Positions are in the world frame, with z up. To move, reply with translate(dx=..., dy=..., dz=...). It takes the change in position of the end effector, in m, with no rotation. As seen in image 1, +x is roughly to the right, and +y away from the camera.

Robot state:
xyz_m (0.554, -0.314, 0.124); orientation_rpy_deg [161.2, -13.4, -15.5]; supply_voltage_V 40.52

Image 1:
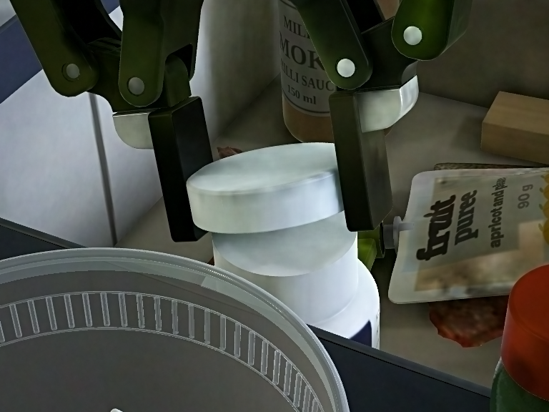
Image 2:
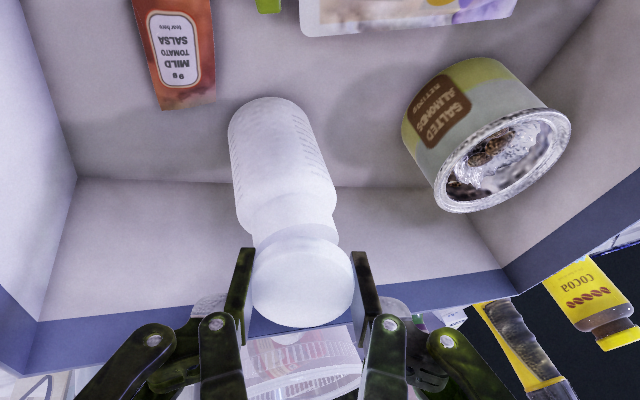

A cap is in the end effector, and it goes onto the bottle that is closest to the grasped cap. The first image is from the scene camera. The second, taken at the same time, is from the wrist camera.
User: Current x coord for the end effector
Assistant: 0.554 m

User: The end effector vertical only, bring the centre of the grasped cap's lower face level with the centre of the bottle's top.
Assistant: translate(dx=0.000, dy=0.000, dz=-0.011)

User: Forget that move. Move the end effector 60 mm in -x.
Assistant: translate(dx=-0.060, dy=0.000, dz=0.000)
